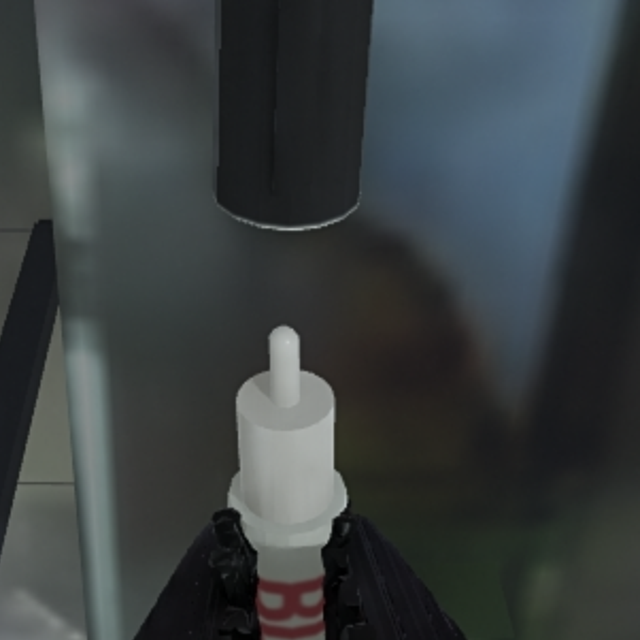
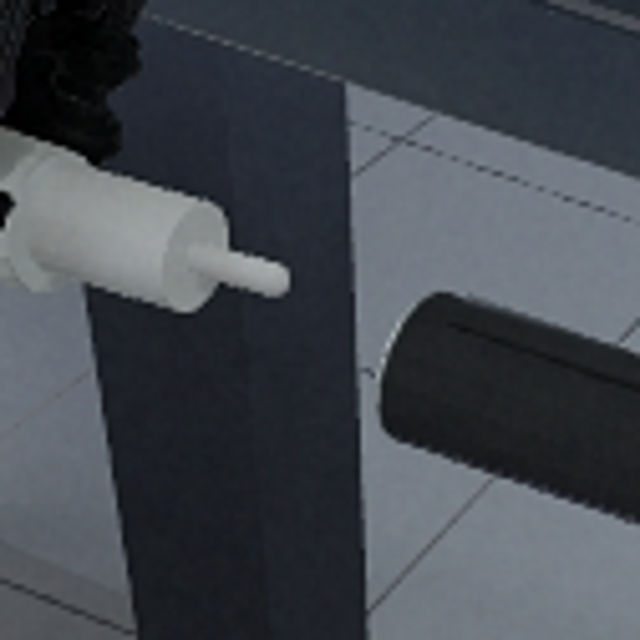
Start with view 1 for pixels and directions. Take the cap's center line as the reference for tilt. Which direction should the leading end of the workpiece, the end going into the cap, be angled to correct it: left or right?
right

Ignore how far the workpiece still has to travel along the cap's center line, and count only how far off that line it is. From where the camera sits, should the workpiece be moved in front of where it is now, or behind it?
behind

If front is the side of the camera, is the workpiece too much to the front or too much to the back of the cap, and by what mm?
Too much to the front, 2.7 mm.
